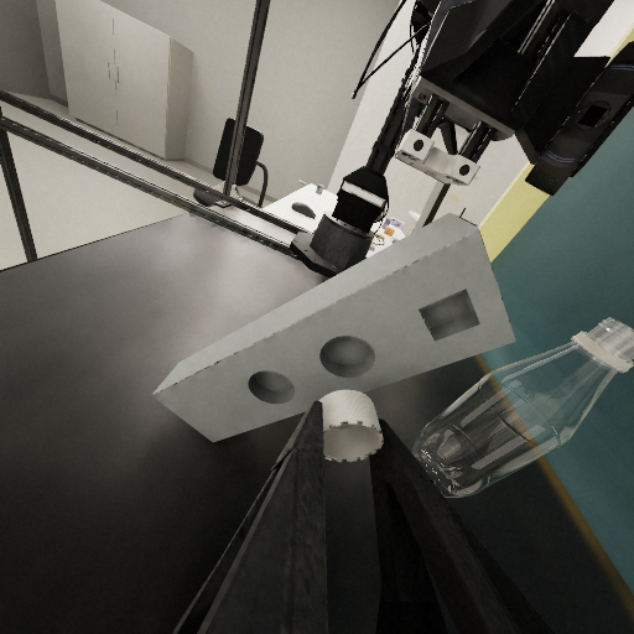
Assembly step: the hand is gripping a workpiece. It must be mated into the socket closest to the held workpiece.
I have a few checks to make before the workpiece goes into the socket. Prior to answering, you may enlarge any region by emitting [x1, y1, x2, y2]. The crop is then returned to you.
[270, 280, 460, 470]
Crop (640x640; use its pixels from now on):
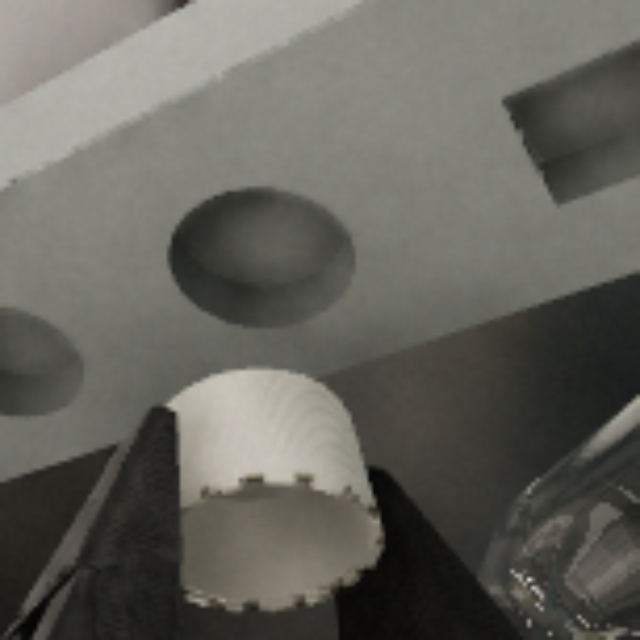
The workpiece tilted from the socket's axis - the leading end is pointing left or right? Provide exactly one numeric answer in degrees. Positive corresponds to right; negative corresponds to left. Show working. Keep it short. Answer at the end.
Leading end at (249, 432)
10 mm back along its center line: (259, 493)
If it were straight, that would be at (248, 493)
The difference has a component of 10.9 px right
At about 7.3 px/mm, that's 10.9 / 7.3 = 1.5 mm
Its rear end leans asin(1.5 / 10) = 9° that way, so its leading end points left
Answer: -9
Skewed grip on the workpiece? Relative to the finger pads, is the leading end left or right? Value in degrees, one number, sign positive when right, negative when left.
-2
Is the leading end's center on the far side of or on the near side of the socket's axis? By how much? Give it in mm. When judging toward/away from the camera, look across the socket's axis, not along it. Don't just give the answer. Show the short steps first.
Leading end at (249, 432), socket at (260, 262)
Gap along the axis ≈ 25.6 mm
Pushed straight in, it lands at (253, 309)
Its miss has a component of 47.9 px to the far side
Scale that way ≈ 4.35 px/mm
Offset = 47.9 / 4.35 = 11.0 mm
Answer: 11.0 mm to the far side
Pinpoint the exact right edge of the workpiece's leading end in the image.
(349, 427)
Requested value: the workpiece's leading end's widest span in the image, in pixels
200
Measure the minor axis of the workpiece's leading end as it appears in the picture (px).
128
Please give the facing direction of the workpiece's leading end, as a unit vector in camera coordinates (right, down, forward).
[-0.03, -0.53, 0.85]
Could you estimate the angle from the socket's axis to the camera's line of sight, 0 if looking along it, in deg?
41
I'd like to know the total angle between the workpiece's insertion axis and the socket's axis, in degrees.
9
